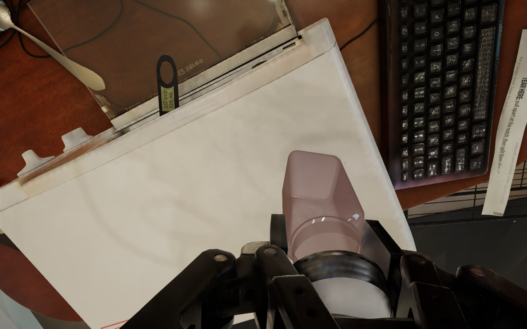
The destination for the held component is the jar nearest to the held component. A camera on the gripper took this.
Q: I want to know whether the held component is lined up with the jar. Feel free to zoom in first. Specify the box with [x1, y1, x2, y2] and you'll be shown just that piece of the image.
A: [220, 109, 440, 329]
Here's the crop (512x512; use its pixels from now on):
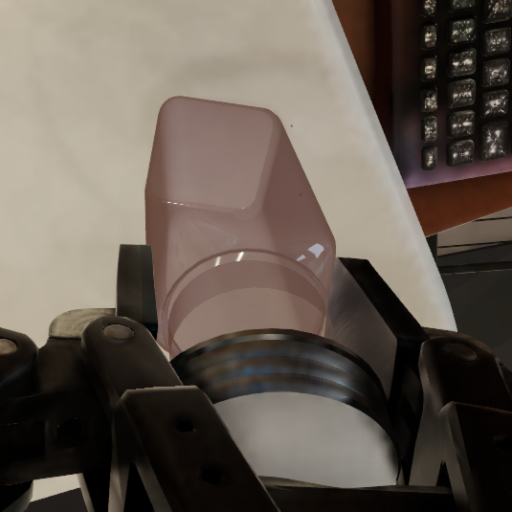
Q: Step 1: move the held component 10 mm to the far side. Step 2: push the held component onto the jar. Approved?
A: Not yet. Tilt the held component's tail end 7.8° to the near side, pivoting on its leading end. Then make that move, and guide it straight on.
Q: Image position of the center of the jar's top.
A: x=254, y=358
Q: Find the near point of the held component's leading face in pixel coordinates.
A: x=247, y=328
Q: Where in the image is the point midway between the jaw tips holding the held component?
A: x=235, y=294
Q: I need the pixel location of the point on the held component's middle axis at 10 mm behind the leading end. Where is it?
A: x=268, y=464
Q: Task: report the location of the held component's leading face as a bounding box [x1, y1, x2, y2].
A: [142, 327, 385, 490]
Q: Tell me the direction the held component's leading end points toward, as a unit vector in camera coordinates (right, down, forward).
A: [0.06, -0.51, 0.86]
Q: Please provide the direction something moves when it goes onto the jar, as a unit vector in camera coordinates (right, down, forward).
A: [0.08, -0.39, 0.92]
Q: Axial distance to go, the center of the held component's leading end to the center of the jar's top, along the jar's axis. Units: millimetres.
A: 28 mm
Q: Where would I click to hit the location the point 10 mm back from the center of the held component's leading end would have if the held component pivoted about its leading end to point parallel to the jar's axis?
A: x=268, y=458
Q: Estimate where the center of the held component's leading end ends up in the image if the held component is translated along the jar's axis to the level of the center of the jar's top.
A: x=247, y=321
